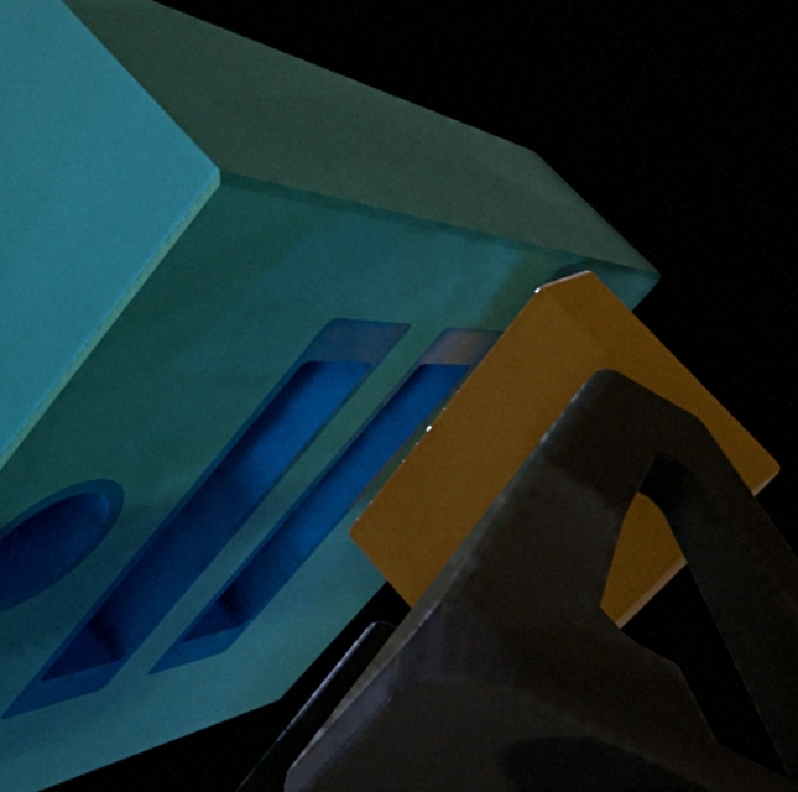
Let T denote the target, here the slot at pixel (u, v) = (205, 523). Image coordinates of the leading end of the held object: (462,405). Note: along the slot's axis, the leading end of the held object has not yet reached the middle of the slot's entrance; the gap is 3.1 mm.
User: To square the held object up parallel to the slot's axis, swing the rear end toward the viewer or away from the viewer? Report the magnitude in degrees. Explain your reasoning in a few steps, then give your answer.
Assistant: Leading end at (462,405)
30 mm back along its center line: (619,578)
If it were straight, that would be at (621,575)
The difference has a component of 1.8 px away from the viewer
At about 1.26 px/mm, that's 1.8 / 1.26 = 1.4 mm
Its rear end leans asin(1.4 / 30) = 3° that way, so its leading end points toward the viewer
Answer: Toward, 3 deg
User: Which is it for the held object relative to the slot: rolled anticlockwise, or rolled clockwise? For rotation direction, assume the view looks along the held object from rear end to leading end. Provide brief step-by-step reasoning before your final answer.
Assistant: Across its leading end, its midline runs from (372,519) to (566,275)
Matched to the slot, that would run from (346,529) to (588,272)
So it's rolled about 16° anticlockwise
Answer: Anticlockwise
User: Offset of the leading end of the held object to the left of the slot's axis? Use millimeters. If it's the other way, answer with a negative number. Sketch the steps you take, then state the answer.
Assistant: Leading end at (462,405), slot at (205,523)
Gap along the axis ≈ 3.1 mm
Pushed straight in, it lands at (446,388)
Its miss has a component of 268.3 px to the right
Scale that way ≈ 8.24 px/mm
Offset = 268.3 / 8.24 = 32.6 mm
Answer: -32.6
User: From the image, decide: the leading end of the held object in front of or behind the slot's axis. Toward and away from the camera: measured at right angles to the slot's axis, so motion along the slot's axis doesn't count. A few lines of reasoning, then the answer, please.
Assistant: Leading end at (462,405), slot at (205,523)
Gap along the axis ≈ 3.1 mm
Pushed straight in, it lands at (446,388)
Its miss has a component of 59.9 px away from the viewer
Scale that way ≈ 2.6 px/mm
Offset = 59.9 / 2.6 = 23.0 mm
Answer: Behind
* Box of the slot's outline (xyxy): [37, 360, 373, 683]
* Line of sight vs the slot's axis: 70 deg
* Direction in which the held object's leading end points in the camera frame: [-0.65, -0.72, 0.24]
